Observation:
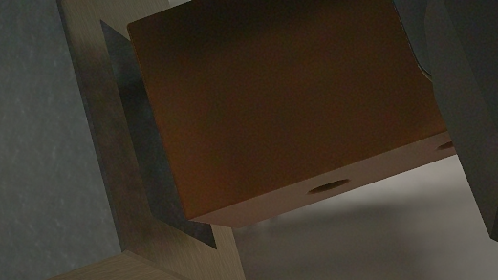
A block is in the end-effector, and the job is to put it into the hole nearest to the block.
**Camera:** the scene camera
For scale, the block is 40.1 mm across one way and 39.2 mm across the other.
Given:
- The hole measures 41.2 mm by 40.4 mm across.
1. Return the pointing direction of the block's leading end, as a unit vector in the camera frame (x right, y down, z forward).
[-0.93, 0.32, 0.18]

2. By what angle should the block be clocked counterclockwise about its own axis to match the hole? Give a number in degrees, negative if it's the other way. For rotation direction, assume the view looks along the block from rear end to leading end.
-8

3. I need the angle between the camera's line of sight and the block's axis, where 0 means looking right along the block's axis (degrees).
76°

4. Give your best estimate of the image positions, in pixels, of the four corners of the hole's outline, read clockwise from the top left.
(99, 18), (168, 68), (217, 250), (151, 215)

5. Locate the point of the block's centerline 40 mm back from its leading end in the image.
(369, 65)

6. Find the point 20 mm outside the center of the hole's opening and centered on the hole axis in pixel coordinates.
(252, 105)

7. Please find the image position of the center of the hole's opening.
(160, 138)

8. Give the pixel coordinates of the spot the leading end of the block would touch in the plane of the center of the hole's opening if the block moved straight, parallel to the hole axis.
(161, 138)

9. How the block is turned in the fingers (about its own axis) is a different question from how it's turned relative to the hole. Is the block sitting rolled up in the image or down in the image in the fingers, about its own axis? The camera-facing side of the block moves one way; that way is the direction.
down

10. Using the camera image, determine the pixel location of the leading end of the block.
(182, 131)

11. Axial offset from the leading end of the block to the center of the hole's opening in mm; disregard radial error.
4.8 mm

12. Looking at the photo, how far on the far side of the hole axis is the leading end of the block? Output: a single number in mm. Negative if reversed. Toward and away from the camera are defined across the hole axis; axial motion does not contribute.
+0.3

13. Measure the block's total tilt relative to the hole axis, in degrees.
0°
